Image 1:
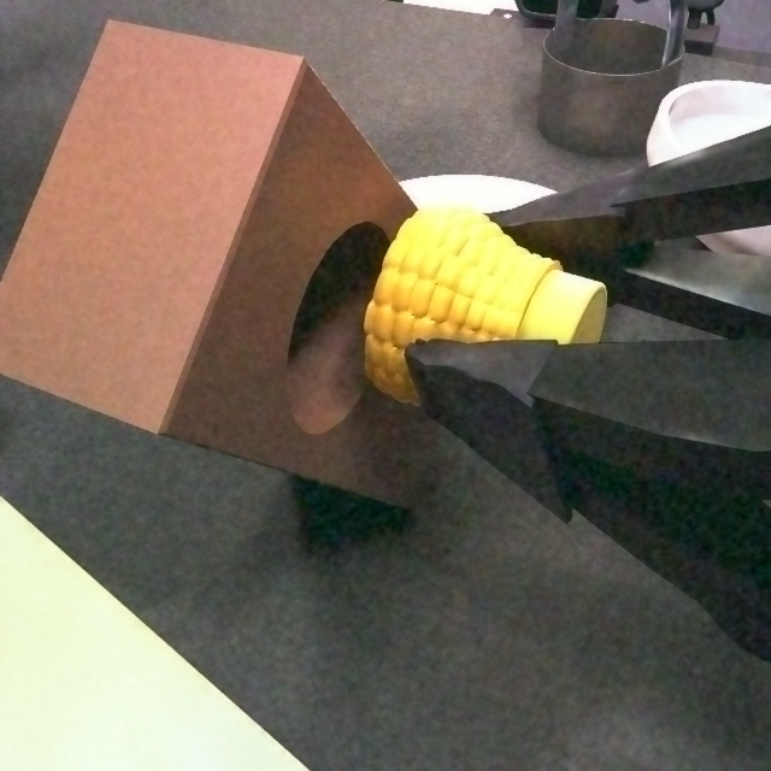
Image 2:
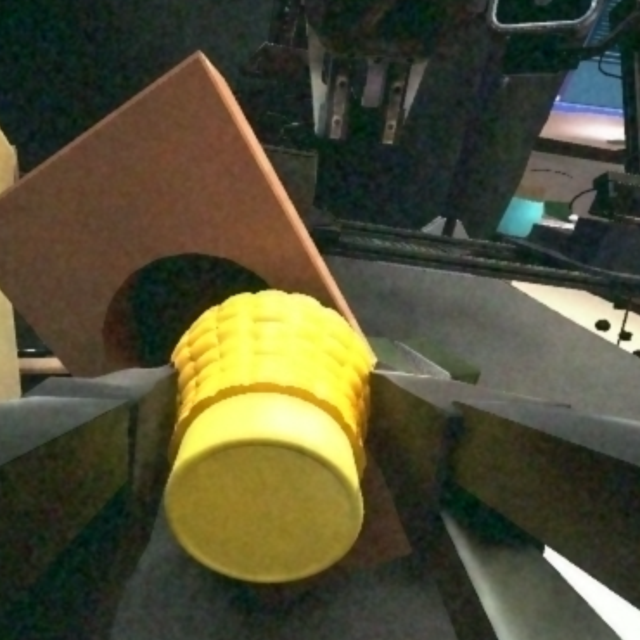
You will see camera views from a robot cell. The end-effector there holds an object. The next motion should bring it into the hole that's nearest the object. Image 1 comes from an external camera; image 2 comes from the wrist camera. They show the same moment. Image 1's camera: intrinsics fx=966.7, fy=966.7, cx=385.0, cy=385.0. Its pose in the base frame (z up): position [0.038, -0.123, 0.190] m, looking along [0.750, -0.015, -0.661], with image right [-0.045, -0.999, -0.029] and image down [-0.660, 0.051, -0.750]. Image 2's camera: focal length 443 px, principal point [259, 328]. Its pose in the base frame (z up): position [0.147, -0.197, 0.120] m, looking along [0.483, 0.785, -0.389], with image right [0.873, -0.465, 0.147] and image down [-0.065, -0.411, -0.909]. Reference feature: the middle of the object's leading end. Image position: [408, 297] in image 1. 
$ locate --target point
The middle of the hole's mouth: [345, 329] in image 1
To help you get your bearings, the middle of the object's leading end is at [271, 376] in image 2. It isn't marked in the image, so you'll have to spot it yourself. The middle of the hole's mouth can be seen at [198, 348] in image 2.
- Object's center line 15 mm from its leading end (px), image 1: [477, 318]
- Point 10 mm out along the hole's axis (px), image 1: [392, 344]
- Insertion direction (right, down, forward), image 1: [-0.88, -0.29, 0.37]
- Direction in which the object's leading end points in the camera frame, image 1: [-0.88, -0.31, 0.36]
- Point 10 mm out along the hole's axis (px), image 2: [190, 370]
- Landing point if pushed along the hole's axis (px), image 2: [271, 365]
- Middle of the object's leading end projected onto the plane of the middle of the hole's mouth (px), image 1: [385, 290]

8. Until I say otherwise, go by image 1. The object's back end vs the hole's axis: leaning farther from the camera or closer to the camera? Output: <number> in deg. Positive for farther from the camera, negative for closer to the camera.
0.1

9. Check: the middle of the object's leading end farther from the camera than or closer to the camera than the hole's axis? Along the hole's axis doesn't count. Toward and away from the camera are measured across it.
Farther

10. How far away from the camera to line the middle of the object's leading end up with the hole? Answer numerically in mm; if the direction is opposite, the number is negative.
-13

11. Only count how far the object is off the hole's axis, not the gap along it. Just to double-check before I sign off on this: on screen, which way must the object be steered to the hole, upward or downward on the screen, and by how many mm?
Downward, 9 mm

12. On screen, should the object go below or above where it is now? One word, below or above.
below

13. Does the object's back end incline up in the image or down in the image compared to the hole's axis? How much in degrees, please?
1.3° down

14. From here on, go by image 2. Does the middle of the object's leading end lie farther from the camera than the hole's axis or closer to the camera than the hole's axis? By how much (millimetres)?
0 mm

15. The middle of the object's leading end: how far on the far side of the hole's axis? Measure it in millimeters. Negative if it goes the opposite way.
0

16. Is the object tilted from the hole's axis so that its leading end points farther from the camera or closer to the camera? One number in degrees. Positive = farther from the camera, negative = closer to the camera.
-1.1
